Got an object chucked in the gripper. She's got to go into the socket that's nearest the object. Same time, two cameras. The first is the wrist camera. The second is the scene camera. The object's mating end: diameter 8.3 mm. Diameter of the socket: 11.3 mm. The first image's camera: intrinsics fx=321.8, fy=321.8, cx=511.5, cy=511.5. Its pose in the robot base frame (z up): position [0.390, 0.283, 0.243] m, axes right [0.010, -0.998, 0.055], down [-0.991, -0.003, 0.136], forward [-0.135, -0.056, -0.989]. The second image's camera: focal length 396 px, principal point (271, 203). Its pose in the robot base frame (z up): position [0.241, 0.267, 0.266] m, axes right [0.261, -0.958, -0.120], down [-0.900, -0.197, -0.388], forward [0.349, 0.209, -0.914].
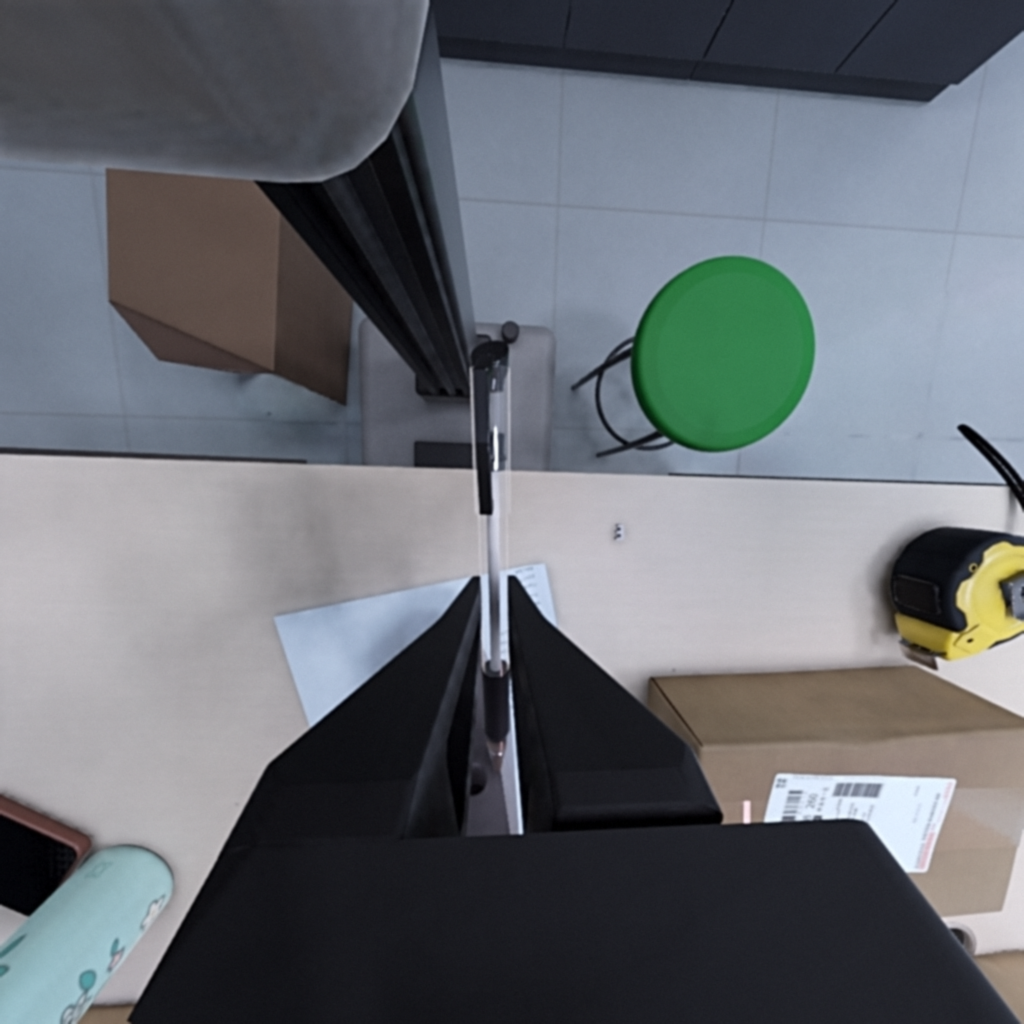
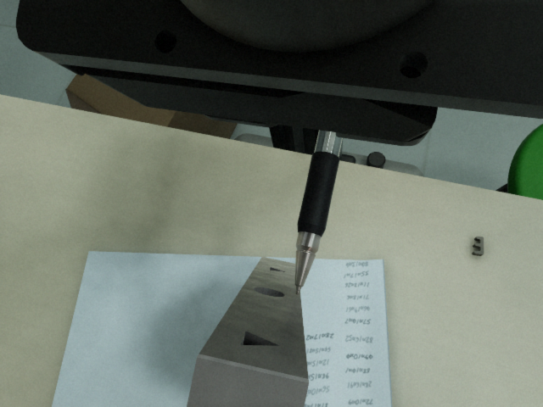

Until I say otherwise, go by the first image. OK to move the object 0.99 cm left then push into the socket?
Not yet. Tilt the object's back end 13.2° to the near side, pivoting on its leading end. Then make that move, and push it straight in.
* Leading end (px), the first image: (497, 774)
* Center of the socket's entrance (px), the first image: (473, 778)
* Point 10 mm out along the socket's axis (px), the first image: (473, 766)
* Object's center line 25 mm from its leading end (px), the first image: (496, 727)
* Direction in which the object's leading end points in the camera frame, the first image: [0.00, 0.96, 0.26]
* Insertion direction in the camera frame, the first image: [-0.03, 0.88, 0.47]
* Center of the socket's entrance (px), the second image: (269, 292)
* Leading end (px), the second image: (297, 294)
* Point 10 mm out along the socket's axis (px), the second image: (274, 264)
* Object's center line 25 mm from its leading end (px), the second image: (311, 226)
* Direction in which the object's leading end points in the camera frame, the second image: [-0.22, 0.95, -0.23]
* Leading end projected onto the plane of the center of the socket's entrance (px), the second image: (296, 298)
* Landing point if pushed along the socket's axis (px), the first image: (497, 775)

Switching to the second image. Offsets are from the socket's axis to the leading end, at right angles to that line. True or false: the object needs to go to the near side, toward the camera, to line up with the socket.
False
